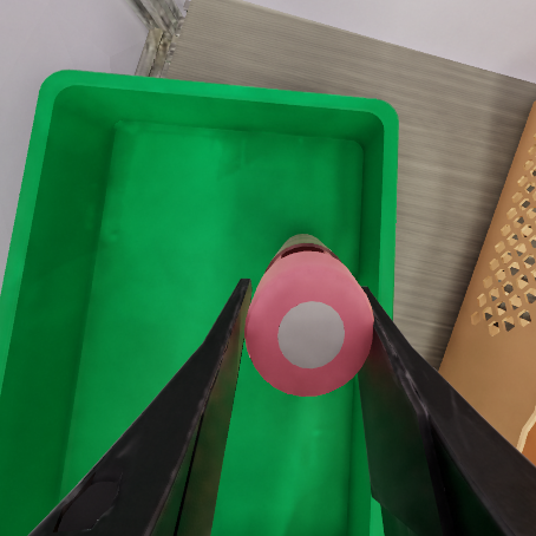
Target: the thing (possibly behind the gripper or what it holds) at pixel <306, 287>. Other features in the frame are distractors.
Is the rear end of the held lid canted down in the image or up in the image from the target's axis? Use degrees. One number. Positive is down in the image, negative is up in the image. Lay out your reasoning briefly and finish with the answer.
Leading end at (307, 304)
20 mm back along its center line: (310, 327)
If it were straight, that would be at (309, 321)
The difference has a component of 6.4 px down in the image
At about 3.03 px/mm, that's 6.4 / 3.03 = 2.1 mm
Its rear end leans asin(2.1 / 20) = 6° that way, so its leading end points up in the image
Final answer: 6

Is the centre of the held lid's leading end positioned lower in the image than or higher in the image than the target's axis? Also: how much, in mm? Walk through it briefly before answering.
Leading end at (307, 304), target at (306, 287)
Gap along the axis ≈ 15.2 mm
Pushed straight on, it lands at (306, 294)
Its miss has a component of 7.5 px down in the image
Scale that way ≈ 2.18 px/mm
Offset = 7.5 / 2.18 = 3.4 mm
Final answer: Lower, 3.4 mm

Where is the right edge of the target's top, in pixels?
(349, 286)

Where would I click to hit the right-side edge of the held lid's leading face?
(360, 302)

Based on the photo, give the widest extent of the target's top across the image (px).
91 px

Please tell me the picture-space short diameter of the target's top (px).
86 px

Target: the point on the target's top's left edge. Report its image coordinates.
(261, 288)

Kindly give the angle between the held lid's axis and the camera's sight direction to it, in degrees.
22 deg

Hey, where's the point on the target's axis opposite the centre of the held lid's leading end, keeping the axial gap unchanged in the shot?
(306, 295)
